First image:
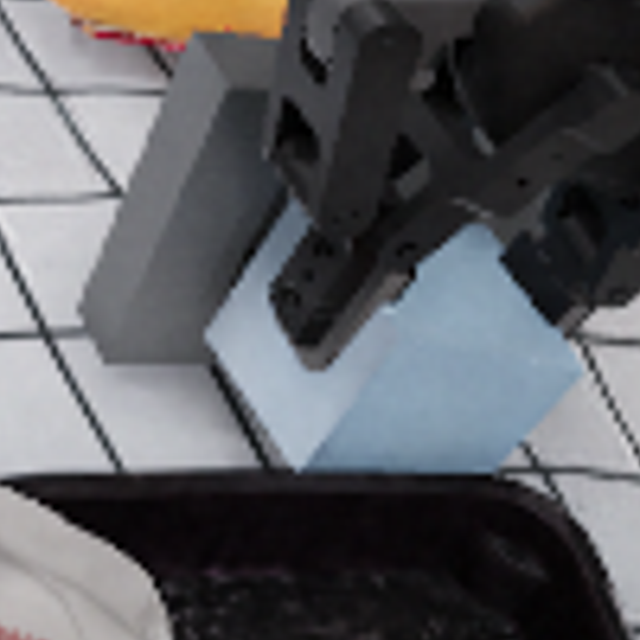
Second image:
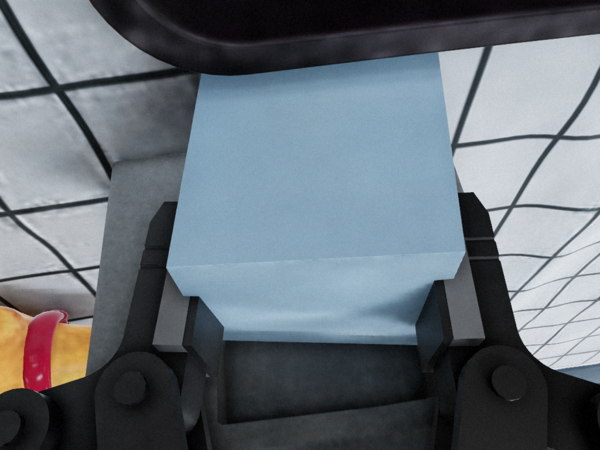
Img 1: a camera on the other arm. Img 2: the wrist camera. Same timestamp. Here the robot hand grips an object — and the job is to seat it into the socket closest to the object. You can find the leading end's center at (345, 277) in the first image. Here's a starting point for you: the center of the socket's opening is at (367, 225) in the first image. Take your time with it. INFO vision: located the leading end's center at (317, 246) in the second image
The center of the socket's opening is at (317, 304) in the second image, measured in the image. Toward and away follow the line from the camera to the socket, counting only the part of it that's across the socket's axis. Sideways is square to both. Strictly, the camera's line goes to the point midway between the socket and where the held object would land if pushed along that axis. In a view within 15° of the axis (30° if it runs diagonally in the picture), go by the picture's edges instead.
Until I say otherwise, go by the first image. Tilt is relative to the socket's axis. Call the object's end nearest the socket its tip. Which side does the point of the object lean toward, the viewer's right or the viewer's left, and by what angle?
The viewer's left, 3°
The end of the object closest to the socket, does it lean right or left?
It leans left.
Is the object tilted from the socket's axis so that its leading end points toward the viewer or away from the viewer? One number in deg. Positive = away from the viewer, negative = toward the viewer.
2
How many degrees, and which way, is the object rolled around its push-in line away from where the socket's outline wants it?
8° clockwise.
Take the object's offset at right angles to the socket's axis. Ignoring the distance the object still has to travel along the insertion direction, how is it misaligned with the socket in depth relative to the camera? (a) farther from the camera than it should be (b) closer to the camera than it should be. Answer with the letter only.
a
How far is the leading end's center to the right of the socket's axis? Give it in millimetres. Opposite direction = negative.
-11.0
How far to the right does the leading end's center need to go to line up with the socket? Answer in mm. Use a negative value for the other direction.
11.0
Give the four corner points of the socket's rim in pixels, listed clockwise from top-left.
(304, 138), (512, 165), (420, 303), (226, 289)
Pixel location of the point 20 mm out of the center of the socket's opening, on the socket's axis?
(405, 288)
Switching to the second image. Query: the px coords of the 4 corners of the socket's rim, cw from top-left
(214, 228), (395, 210), (443, 399), (217, 425)
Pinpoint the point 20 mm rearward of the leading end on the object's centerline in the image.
(317, 208)
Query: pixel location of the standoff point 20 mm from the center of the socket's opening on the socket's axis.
(317, 269)
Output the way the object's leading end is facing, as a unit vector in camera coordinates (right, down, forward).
[0.03, 0.47, 0.88]
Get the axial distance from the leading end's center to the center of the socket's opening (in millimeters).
4.6
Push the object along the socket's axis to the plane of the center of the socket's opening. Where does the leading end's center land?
(317, 254)
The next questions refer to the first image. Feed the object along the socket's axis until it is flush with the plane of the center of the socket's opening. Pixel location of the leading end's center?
(337, 263)
